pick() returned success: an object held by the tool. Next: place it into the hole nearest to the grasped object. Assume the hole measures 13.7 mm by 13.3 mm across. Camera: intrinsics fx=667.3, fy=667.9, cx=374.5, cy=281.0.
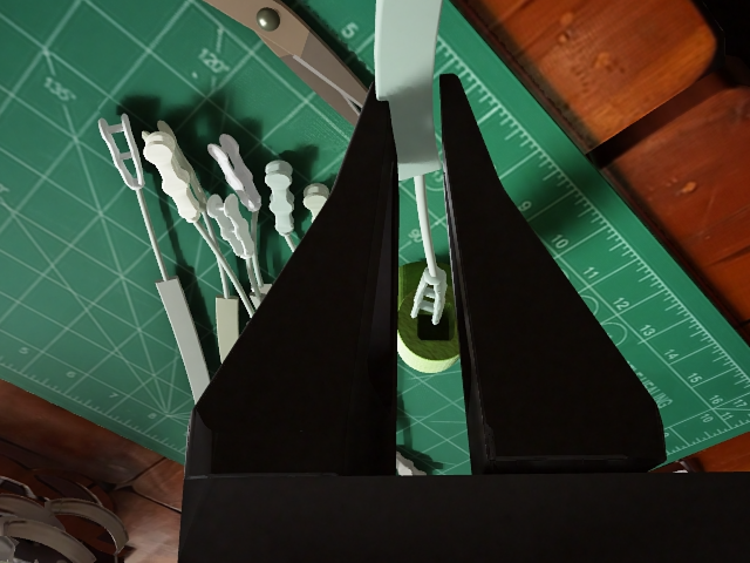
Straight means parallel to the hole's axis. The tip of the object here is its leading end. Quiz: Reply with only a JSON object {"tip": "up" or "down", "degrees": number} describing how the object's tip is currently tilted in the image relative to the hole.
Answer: {"tip": "down", "degrees": 8}

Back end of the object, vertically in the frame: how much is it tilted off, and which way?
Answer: 8°, up

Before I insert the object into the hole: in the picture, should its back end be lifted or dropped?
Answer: Dropped

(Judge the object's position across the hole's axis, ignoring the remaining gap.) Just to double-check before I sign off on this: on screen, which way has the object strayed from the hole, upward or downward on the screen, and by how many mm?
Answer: Upward, 1.7 mm

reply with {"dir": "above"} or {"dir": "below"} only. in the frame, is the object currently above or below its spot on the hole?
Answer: {"dir": "above"}

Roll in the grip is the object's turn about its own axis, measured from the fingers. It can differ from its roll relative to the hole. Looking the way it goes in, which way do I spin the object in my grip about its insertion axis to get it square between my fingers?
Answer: Counterclockwise

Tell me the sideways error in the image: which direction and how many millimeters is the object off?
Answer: Left, 3.7 mm

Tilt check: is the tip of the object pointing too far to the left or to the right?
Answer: left

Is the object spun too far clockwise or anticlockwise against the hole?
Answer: clockwise

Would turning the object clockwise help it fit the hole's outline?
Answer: No.

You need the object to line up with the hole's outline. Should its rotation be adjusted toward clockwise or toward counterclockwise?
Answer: It should be adjusted toward counterclockwise.
